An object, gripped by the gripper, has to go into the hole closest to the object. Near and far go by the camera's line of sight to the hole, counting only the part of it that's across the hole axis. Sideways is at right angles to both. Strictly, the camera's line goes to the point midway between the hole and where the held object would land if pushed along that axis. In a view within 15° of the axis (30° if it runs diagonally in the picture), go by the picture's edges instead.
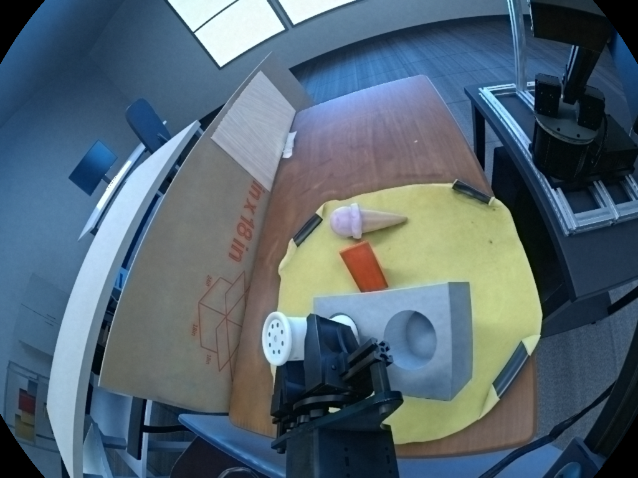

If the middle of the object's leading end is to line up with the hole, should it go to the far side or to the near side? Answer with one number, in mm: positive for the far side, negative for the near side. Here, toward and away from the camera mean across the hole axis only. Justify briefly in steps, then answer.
Leading end at (341, 337), hole at (340, 337)
Gap along the axis ≈ 2.4 mm
Pushed straight in, it lands at (344, 337)
Its miss has a component of 3.9 px to the near side
Scale that way ≈ 1.06 px/mm
Offset = 3.9 / 1.06 = 3.7 mm
Answer: +3.7
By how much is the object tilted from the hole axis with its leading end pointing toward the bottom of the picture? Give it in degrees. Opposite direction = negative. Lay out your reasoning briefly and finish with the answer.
Leading end at (341, 337)
30 mm back along its center line: (303, 338)
If it were straight, that would be at (305, 343)
The difference has a component of 4.5 px toward the top of the picture
At about 1.69 px/mm, that's 4.5 / 1.69 = 2.7 mm
Its back end leans asin(2.7 / 30) = 5° that way, so its leading end points toward the bottom of the picture
Answer: +5
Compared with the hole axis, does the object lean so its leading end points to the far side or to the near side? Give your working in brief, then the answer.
If it were straight, the object would be seen about 45° from end-on
It's seen about 48° from end-on
Its back end leans 48 - 45 = 3° to the far side, so its leading end points to the near side
Answer: Near side
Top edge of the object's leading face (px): (339, 315)
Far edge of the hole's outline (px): (324, 339)
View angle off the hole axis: 46 degrees
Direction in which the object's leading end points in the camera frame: [0.79, 0.21, 0.57]
